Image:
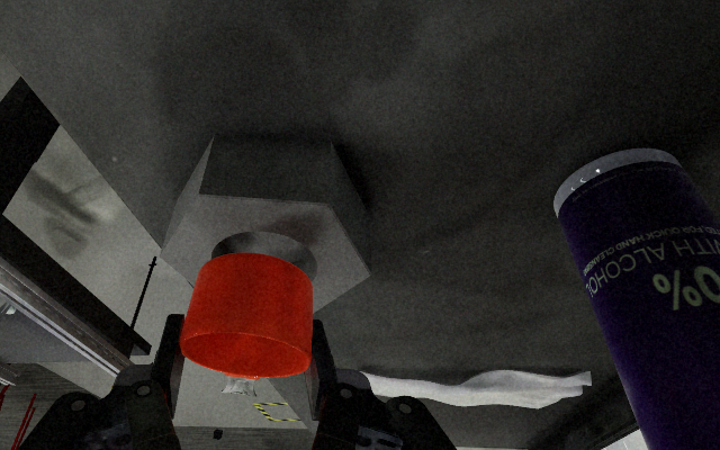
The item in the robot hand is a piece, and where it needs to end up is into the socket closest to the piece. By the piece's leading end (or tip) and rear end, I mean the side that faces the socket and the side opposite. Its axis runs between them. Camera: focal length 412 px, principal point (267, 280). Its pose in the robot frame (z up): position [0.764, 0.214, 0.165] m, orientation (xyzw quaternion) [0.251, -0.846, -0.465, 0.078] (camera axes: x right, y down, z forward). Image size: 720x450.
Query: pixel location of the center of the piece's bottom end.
(255, 281)
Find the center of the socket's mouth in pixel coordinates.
(264, 266)
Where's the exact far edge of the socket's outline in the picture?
(259, 294)
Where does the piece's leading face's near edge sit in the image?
(259, 251)
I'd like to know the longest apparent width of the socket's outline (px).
107
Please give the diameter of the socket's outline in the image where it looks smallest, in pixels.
63
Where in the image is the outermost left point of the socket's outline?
(210, 259)
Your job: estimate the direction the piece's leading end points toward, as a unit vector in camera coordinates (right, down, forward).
[0.11, -0.87, 0.49]
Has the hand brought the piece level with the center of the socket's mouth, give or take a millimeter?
No
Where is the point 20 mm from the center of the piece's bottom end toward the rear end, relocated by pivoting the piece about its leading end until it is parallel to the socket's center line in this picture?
(250, 321)
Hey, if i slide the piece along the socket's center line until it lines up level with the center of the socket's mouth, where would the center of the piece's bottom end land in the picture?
(261, 244)
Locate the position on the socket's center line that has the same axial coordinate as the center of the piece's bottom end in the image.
(259, 302)
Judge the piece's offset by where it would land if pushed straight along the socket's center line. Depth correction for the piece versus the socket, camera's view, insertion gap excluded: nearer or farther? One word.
farther
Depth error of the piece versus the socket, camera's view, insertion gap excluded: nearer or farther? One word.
nearer
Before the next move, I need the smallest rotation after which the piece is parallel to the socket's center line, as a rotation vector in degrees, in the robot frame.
[4, 2, 0]
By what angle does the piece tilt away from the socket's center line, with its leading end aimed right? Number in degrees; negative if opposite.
0
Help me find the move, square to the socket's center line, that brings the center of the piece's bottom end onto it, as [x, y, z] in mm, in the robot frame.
[-9.8, 14.5, 0.0]
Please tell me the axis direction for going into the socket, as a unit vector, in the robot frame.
[0.00, 0.00, -1.00]
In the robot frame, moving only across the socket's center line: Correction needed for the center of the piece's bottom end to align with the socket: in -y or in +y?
+y
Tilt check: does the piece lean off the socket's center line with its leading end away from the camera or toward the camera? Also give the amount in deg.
4 degrees toward
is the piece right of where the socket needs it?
no
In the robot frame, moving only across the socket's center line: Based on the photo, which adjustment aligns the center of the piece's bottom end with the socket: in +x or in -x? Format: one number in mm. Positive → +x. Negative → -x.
-9.8
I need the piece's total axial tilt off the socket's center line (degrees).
4
